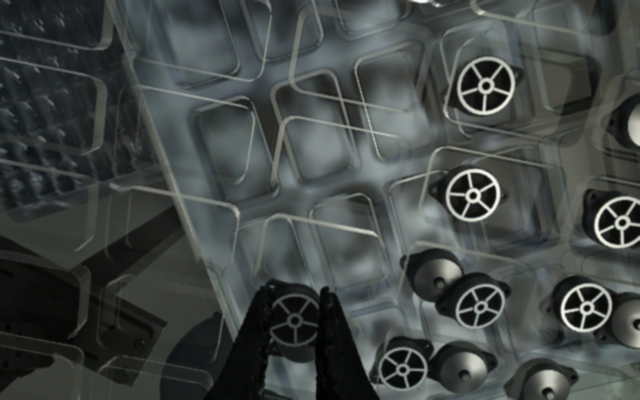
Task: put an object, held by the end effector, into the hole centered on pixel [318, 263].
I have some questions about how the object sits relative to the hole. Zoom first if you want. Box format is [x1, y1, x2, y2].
[110, 70, 440, 400]
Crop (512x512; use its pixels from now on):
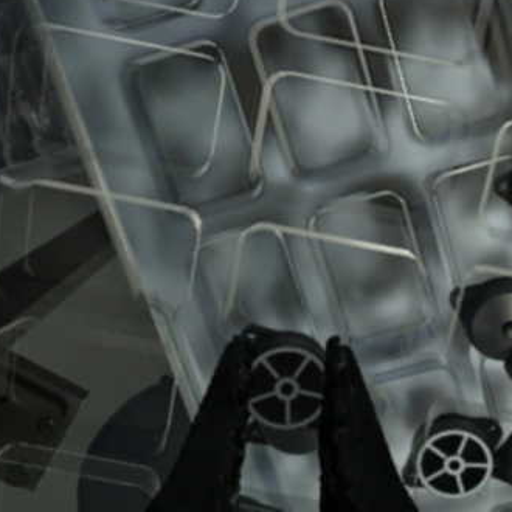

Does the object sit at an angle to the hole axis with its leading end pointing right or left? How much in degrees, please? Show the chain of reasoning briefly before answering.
Leading end at (286, 374)
10 mm back along its center line: (287, 396)
If it were straight, that would be at (281, 398)
The difference has a component of 5.3 px right
At about 5.2 px/mm, that's 5.3 / 5.2 = 1.0 mm
Its rear end leans asin(1.0 / 10) = 6° that way, so its leading end points left
Final answer: left, 6°

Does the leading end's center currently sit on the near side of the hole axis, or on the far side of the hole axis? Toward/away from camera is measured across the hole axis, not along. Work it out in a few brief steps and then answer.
Leading end at (286, 374), hole at (323, 300)
Gap along the axis ≈ 8.7 mm
Pushed straight in, it lands at (289, 356)
Its miss has a component of 60.1 px to the far side
Scale that way ≈ 4.33 px/mm
Offset = 60.1 / 4.33 = 13.9 mm
Final answer: far side
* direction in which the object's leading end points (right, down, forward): [-0.08, -0.18, 0.98]
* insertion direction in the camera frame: [0.03, -0.21, 0.98]
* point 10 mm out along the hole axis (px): (322, 318)
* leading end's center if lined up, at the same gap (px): (322, 315)
